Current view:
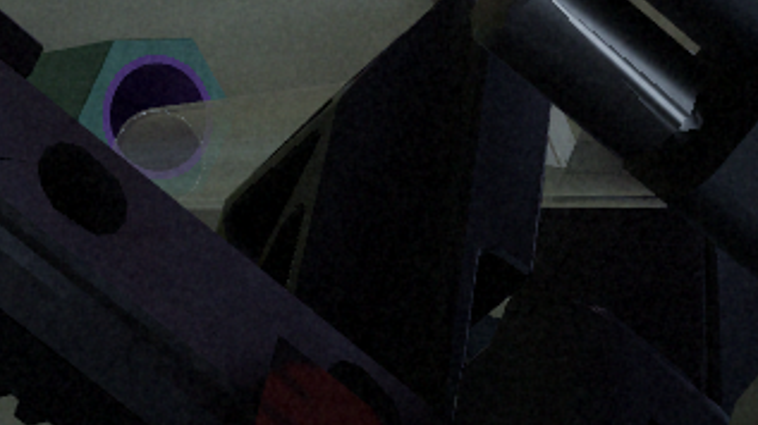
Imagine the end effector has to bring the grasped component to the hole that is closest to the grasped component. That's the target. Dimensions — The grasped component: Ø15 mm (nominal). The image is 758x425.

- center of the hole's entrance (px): x=158, y=116
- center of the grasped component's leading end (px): x=159, y=158
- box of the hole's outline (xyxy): [109, 63, 205, 171]
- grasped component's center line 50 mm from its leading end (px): x=273, y=150
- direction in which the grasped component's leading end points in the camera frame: [-0.28, 0.15, 0.95]
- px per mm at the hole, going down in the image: 6.7
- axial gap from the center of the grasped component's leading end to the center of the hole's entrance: 0.0025 m
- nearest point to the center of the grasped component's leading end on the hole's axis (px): x=166, y=116
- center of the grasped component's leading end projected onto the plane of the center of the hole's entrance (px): x=152, y=158

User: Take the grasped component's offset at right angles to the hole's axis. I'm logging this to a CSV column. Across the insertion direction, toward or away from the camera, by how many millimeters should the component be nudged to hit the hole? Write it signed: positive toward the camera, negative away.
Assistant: -1.7

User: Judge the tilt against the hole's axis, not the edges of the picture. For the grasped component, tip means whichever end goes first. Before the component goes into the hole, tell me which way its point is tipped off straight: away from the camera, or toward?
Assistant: Away

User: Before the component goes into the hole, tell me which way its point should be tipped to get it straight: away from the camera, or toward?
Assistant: Toward
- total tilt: 11 degrees
